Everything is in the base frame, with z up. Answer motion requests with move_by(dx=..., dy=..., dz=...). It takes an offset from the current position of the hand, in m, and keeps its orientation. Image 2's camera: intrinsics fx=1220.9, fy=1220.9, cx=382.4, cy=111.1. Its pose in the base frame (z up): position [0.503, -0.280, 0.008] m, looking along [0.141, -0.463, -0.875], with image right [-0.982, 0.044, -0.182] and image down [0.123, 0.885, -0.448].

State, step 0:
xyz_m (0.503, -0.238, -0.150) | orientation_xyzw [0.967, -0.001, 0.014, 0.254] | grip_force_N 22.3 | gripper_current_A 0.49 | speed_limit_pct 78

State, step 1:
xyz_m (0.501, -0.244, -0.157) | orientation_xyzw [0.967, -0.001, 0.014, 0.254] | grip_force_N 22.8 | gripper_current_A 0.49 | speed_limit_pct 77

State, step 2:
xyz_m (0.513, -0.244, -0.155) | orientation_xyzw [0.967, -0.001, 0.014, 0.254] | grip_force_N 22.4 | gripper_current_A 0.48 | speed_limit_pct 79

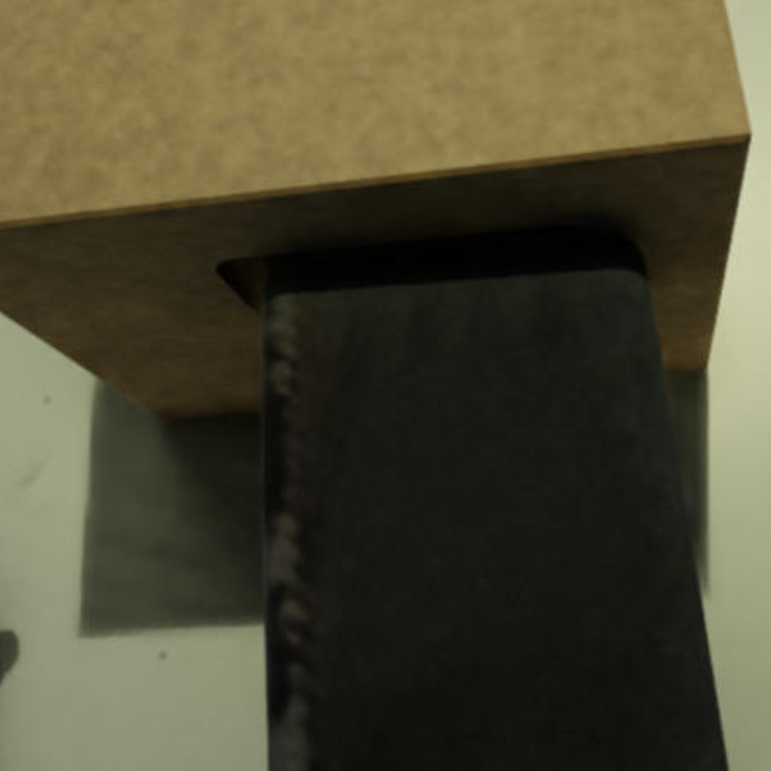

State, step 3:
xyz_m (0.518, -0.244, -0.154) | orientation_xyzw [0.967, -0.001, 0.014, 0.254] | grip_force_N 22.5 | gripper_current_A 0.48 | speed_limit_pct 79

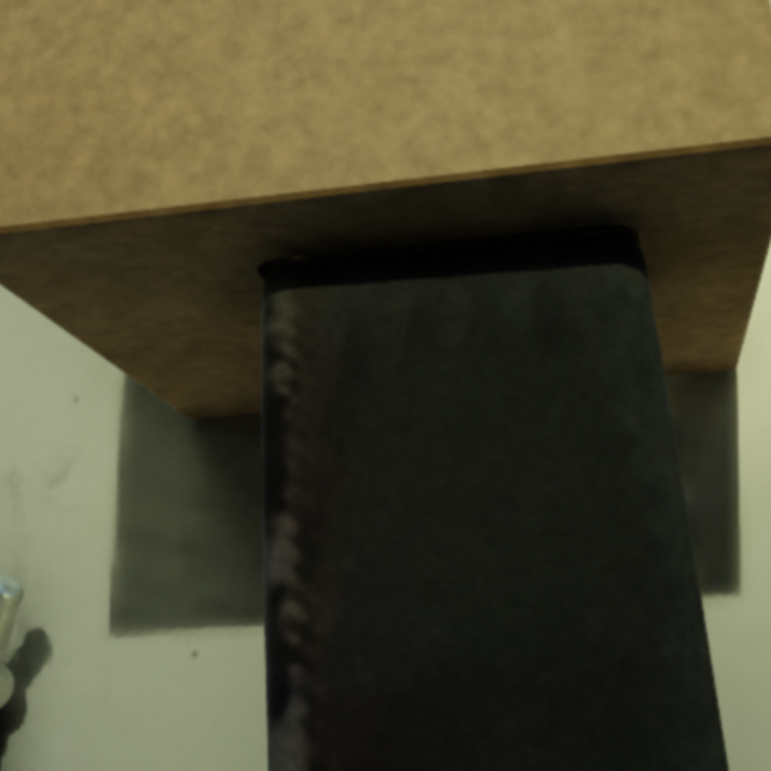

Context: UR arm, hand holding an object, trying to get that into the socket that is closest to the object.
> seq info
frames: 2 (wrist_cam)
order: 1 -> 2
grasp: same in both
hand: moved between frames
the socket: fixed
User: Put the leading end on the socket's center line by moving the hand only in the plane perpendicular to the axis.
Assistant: move_by(dx=0.000, dy=0.000, dz=-0.004)
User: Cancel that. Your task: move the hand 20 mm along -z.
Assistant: move_by(dx=0.000, dy=0.000, dz=-0.020)
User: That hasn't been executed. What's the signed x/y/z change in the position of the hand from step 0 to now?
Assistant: (0.015, -0.006, -0.004)
